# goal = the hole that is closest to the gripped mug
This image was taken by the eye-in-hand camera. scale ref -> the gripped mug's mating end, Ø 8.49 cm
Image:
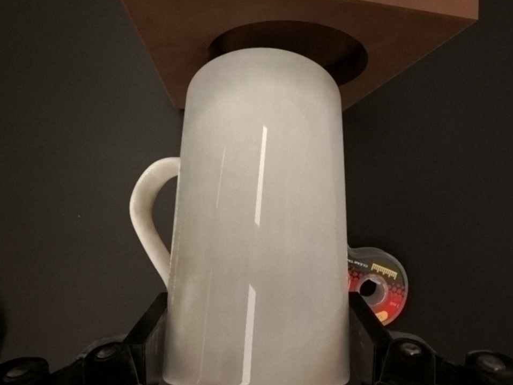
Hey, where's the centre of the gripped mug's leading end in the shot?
(263,109)

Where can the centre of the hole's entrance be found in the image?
(286,66)

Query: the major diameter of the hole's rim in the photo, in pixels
161

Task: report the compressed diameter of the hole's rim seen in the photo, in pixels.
72

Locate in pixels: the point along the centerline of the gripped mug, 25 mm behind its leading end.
(262,146)

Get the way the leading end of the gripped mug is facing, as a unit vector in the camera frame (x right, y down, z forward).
[0.01, -0.90, 0.45]

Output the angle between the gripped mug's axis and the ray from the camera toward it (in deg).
50

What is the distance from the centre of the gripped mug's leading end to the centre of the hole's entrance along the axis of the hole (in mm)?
23.3

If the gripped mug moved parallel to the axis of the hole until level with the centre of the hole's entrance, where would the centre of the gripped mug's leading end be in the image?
(266,69)

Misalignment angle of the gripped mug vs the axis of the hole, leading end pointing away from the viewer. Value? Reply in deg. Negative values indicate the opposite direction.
23

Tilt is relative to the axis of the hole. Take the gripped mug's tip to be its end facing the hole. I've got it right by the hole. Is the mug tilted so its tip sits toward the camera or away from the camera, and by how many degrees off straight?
Tip away from the camera, 23°

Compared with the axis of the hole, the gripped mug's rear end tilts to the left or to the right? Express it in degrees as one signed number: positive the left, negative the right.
-2

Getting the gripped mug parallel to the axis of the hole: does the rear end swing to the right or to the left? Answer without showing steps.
left

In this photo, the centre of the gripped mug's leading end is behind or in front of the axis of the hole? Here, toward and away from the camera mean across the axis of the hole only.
behind

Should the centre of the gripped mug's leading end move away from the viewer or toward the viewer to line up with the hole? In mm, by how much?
5.4 mm toward

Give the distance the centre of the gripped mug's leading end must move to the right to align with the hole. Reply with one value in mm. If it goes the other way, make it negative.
11.2
